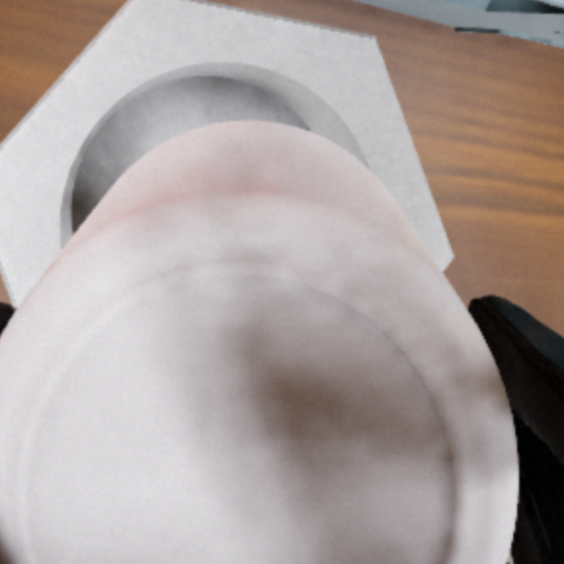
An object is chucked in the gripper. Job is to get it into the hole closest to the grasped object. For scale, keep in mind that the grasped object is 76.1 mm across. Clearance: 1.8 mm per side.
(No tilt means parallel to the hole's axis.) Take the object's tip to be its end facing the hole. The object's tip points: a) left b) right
b
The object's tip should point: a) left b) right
a
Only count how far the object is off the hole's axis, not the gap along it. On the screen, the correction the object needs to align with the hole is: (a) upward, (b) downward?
(a) upward
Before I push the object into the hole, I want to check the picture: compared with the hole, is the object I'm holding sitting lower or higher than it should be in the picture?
lower
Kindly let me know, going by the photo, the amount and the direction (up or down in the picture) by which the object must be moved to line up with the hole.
Up, 14 mm
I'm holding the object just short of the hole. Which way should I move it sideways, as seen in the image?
Left.
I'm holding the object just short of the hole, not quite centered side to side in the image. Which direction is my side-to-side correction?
Leftward.
